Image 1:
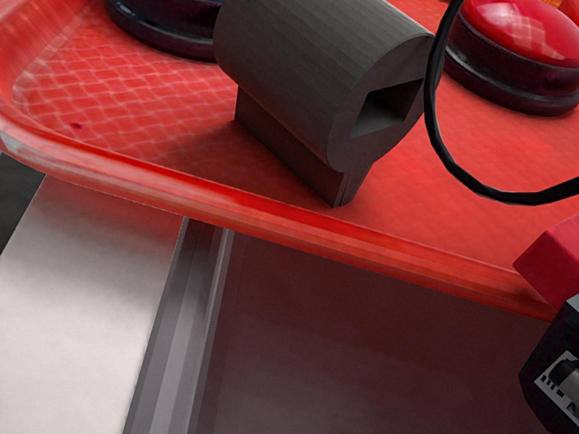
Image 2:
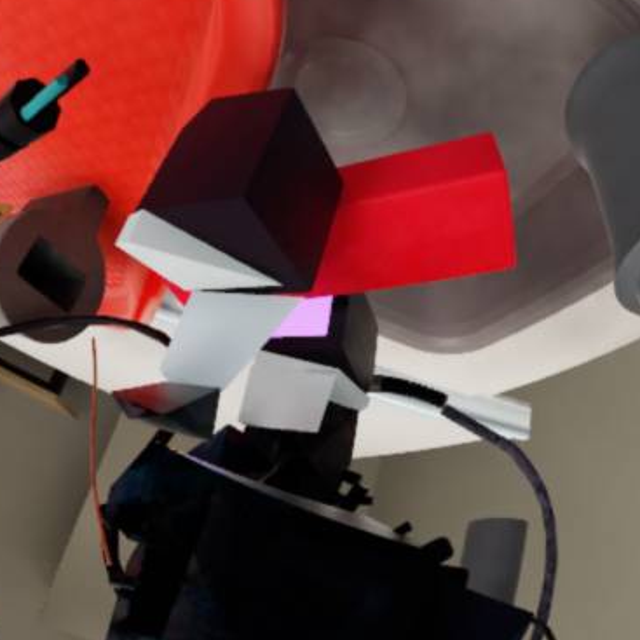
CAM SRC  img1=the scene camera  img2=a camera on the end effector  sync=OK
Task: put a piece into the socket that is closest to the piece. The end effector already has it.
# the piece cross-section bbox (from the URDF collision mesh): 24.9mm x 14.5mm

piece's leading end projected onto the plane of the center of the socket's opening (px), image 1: [389, 112]
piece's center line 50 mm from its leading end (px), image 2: [353, 230]
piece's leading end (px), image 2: [172, 263]
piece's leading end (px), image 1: [545, 237]

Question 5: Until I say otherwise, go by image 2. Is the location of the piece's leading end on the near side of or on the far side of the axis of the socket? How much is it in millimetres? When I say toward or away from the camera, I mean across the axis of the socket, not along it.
0 mm
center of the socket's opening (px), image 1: [387, 108]

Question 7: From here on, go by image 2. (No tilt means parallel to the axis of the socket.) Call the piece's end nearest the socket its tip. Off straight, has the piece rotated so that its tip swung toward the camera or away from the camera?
Toward the camera

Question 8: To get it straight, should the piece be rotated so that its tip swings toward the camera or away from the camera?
Away from the camera

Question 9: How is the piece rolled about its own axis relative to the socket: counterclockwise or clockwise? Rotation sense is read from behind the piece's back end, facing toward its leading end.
clockwise

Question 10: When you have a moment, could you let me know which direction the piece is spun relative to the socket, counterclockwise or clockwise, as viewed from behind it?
Clockwise
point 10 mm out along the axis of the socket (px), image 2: [69, 275]
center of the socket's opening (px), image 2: [54, 275]
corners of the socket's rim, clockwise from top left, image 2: [39, 233], [89, 277], [69, 315], [15, 272]

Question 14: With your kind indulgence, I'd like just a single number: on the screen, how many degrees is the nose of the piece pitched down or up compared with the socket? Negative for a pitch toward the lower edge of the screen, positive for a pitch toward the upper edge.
-6°
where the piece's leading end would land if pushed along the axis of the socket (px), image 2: [53, 267]
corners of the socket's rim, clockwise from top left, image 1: [368, 92], [425, 77], [403, 121], [348, 139]
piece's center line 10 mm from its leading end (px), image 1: [572, 264]
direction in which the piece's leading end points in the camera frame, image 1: [-0.61, -0.71, 0.35]
